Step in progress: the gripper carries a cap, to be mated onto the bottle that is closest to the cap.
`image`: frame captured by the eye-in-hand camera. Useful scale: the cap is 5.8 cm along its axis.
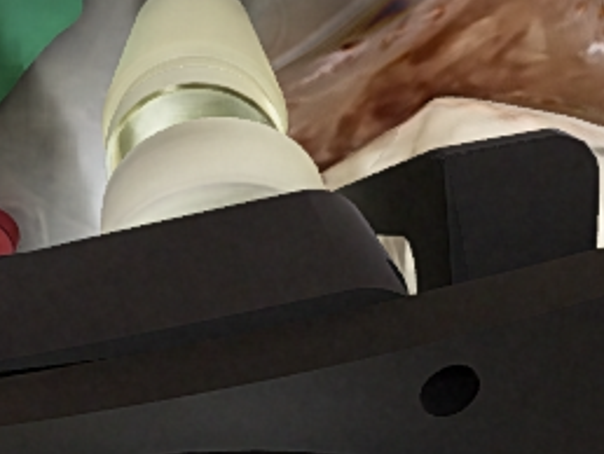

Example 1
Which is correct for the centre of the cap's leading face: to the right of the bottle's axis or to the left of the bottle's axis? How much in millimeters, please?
4.0 mm right

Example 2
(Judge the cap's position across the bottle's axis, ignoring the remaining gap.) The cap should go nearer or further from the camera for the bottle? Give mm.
Nearer, 2.0 mm.

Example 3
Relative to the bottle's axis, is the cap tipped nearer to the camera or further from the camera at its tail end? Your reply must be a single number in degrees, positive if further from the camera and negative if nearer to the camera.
7

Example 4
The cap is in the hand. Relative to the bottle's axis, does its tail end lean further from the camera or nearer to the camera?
further
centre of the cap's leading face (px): (214, 215)
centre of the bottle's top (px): (195, 169)
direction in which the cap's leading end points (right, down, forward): [-0.14, -0.67, 0.73]
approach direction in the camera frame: [-0.12, -0.58, 0.81]
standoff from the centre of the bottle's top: 20.9 mm
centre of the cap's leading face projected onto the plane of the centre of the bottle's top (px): (211, 174)
